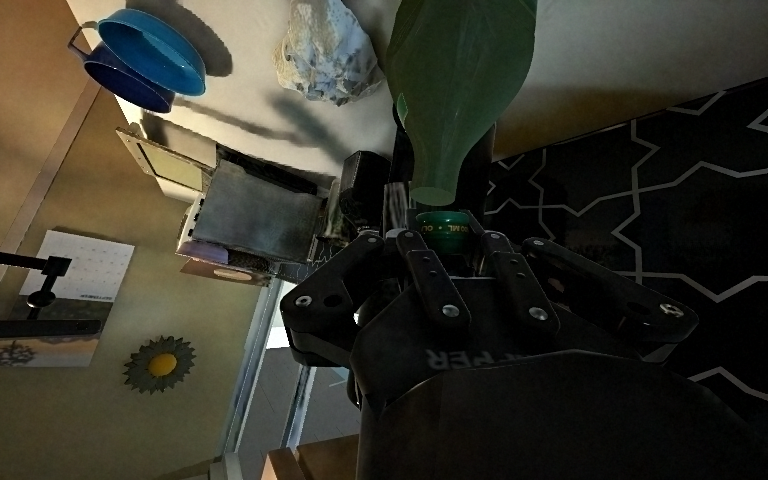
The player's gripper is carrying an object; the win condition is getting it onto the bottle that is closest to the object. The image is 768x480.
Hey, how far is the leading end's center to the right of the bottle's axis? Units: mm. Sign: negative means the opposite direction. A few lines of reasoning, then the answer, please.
Leading end at (441, 215), bottle at (431, 197)
Gap along the axis ≈ 5.2 mm
Pushed straight on, it lands at (442, 207)
Its miss has a component of 12.7 px right
Scale that way ≈ 1.75 px/mm
Offset = 12.7 / 1.75 = 7.3 mm
So: 7.3

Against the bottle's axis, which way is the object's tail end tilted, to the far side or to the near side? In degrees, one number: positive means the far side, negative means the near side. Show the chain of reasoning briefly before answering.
If it were straight, the object would be seen about 71° from end-on
It's seen about 80° from end-on
Its tail end leans 80 - 71 = 9° to the far side, so its leading end points to the near side
So: 9

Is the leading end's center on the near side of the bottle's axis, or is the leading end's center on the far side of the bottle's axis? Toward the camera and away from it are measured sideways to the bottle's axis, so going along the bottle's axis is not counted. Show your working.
Leading end at (441, 215), bottle at (431, 197)
Gap along the axis ≈ 5.2 mm
Pushed straight on, it lands at (442, 207)
Its miss has a component of 9.0 px to the far side
Scale that way ≈ 0.66 px/mm
Offset = 9.0 / 0.66 = 13.6 mm
So: far side

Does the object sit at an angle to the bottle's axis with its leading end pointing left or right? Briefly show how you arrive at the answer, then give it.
Leading end at (441, 215)
20 mm back along its center line: (441, 248)
If it were straight, that would be at (436, 247)
The difference has a component of 5.2 px right
At about 1.73 px/mm, that's 5.2 / 1.73 = 3.0 mm
Its tail end leans asin(3.0 / 20) = 9° that way, so its leading end points left
So: left
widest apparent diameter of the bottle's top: 46 px
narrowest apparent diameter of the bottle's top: 18 px
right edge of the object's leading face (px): (468, 215)
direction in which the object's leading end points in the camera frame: [0.02, -1.00, 0.07]
